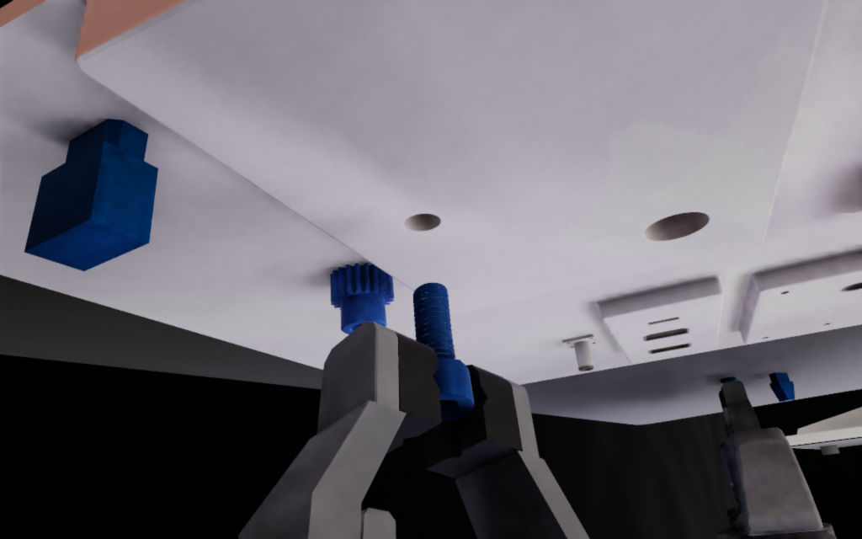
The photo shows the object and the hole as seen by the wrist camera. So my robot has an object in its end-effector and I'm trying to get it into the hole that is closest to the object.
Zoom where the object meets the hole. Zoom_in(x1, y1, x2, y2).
zoom_in(260, 160, 570, 470)
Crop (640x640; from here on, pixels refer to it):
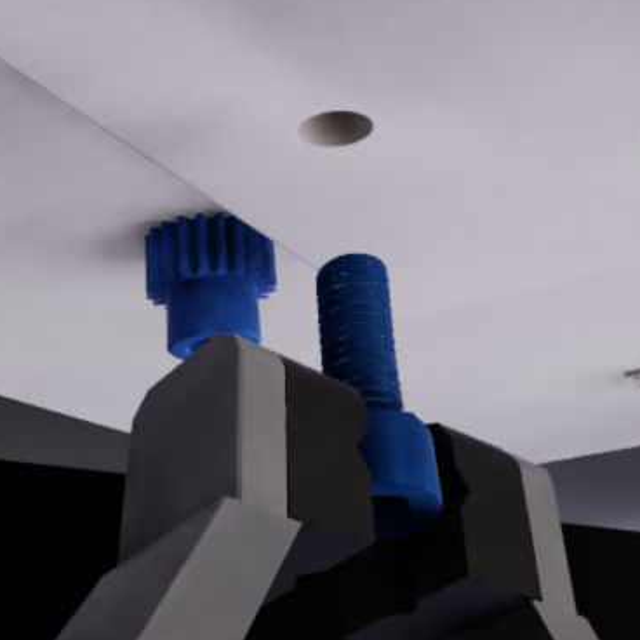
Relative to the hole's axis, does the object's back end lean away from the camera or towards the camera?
towards
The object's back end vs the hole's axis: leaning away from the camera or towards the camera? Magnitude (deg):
towards, 16°
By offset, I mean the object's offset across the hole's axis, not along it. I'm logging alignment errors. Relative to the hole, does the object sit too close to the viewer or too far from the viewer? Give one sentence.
It sits too close to the viewer.
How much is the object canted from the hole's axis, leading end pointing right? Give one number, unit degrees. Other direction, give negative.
0
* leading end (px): [351, 275]
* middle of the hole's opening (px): [334, 130]
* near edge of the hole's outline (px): [333, 112]
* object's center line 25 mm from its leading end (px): [371, 485]
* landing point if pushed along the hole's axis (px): [334, 103]
